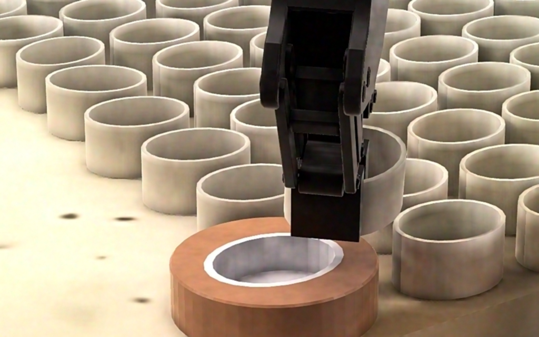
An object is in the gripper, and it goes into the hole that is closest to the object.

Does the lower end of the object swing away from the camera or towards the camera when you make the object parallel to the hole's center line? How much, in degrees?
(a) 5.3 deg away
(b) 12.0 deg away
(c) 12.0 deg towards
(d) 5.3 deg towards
c
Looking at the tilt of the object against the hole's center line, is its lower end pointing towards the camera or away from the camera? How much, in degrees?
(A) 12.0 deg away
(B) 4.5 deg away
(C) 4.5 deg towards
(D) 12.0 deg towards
A
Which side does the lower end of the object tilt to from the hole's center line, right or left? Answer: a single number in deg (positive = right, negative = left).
-2.5
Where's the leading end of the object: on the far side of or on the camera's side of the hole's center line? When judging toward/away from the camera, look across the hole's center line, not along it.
far side
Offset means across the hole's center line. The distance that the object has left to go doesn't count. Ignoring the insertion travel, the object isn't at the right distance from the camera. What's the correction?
Bring it closer to the camera.
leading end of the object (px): x=343, y=207
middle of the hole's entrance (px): x=274, y=258
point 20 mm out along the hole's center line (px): x=273, y=192
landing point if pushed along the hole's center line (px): x=342, y=248
